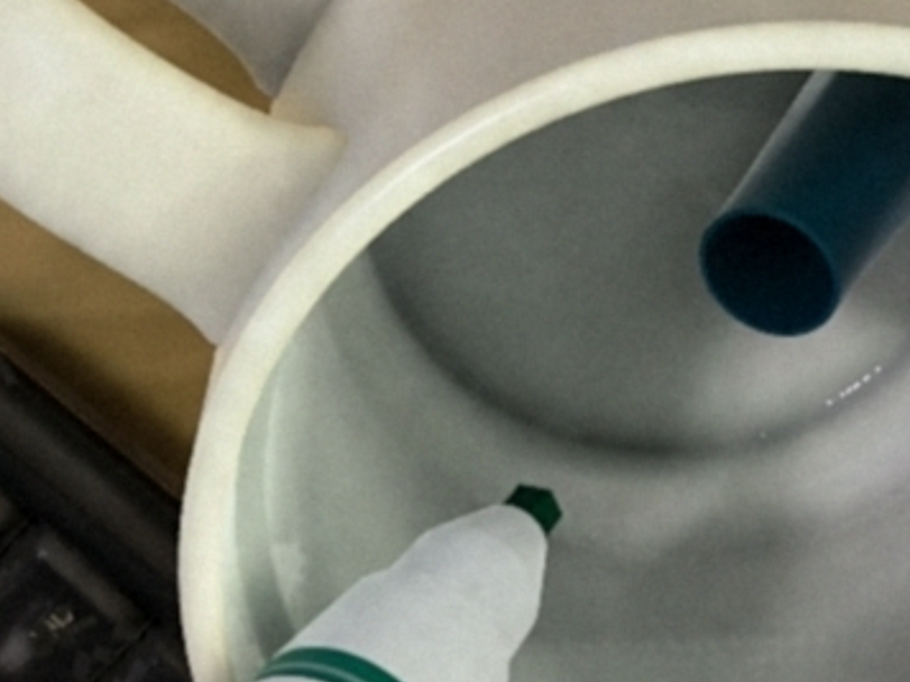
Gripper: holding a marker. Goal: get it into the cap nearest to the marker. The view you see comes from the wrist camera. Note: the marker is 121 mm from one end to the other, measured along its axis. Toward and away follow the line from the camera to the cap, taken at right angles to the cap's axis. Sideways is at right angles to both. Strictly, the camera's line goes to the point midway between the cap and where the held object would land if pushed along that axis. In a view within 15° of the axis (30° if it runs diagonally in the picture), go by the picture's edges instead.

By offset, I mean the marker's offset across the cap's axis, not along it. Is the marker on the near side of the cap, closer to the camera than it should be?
No
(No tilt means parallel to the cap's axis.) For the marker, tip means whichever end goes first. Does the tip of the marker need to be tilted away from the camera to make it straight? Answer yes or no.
no
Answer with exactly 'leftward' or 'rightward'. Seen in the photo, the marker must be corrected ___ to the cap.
rightward
